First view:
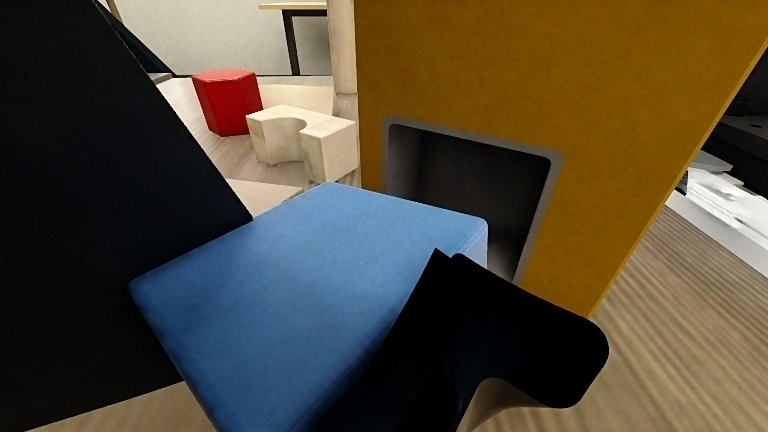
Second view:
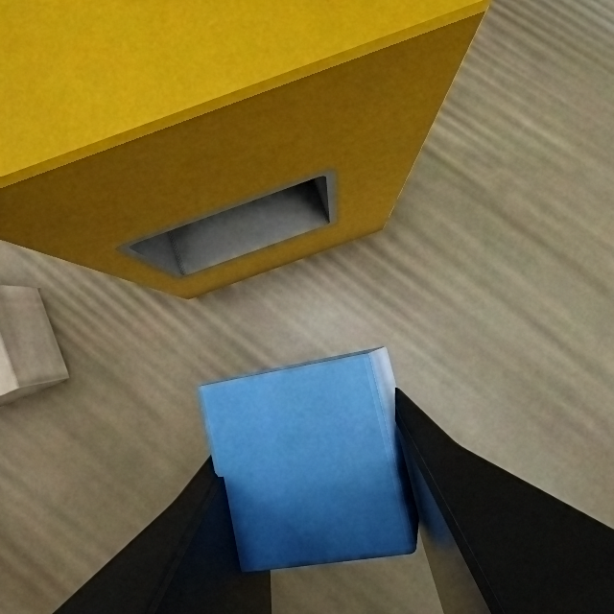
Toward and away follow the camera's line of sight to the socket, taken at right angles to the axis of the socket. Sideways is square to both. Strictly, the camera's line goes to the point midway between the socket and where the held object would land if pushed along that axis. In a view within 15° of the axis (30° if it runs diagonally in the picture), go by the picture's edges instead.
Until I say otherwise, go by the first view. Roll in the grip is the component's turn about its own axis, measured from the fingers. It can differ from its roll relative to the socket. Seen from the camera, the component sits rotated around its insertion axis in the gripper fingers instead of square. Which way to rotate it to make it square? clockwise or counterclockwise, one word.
clockwise
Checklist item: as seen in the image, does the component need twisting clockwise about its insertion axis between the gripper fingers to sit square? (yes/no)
Yes
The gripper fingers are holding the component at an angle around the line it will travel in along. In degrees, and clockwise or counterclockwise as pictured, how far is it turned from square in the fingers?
7 degrees, counterclockwise
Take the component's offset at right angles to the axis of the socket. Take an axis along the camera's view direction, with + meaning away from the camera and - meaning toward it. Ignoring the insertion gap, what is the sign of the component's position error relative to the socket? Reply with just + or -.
-
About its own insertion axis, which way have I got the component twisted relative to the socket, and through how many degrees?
Counterclockwise, through 11 degrees.
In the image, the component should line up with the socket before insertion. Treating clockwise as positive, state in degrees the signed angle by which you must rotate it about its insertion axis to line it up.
+11°
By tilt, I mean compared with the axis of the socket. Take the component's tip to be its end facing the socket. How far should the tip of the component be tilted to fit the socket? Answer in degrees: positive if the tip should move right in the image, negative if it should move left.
-8°
